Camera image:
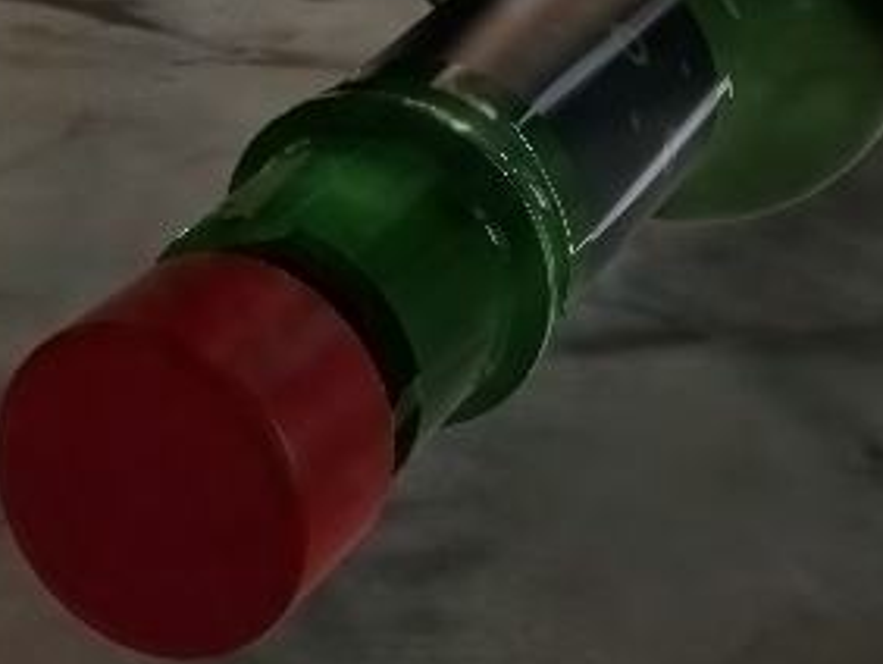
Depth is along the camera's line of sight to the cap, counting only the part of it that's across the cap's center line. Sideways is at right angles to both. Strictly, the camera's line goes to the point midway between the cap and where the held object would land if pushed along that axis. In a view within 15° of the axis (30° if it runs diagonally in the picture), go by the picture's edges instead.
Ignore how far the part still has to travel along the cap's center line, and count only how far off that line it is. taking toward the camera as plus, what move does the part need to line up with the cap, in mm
-2.0 mm

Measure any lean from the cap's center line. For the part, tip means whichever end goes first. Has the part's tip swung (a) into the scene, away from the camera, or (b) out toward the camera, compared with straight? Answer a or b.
a

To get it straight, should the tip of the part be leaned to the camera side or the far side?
Lean it 4° to the camera side.

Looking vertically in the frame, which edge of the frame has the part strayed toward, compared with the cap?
The top edge

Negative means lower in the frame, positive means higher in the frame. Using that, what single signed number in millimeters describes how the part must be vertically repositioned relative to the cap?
-1.0 mm

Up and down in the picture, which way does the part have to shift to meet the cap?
Down

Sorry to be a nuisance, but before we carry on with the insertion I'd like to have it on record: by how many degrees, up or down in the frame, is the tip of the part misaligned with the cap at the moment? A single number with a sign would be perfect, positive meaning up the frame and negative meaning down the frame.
-2°

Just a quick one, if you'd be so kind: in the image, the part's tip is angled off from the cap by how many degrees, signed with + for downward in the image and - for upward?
+2°

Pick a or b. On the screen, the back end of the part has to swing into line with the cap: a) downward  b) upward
a
